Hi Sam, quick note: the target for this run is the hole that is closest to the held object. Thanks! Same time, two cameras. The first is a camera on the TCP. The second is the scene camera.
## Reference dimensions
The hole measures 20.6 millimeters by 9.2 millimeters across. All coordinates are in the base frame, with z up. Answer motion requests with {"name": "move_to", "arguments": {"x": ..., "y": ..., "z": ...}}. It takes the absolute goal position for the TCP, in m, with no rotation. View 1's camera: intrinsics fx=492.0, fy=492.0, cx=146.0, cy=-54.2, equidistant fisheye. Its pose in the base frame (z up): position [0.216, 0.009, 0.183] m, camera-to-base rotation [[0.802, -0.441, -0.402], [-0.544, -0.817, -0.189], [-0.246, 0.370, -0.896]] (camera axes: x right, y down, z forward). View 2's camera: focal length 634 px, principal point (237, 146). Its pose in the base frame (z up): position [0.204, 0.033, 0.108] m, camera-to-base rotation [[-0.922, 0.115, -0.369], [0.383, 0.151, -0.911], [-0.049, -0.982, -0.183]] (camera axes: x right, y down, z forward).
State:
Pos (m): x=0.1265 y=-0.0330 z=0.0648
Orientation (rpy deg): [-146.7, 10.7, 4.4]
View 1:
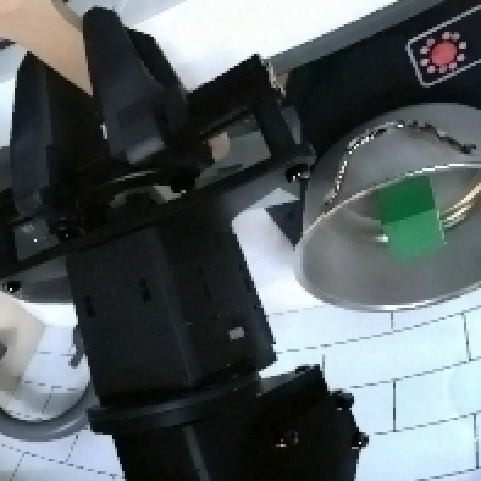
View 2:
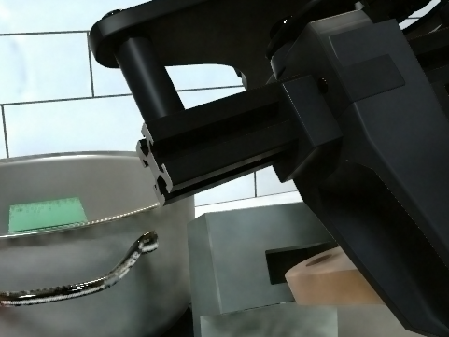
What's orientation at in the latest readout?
[-146.7, 10.7, 4.4]
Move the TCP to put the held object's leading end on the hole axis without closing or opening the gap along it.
{"name": "move_to", "arguments": {"x": 0.1259, "y": -0.0345, "z": 0.0681}}
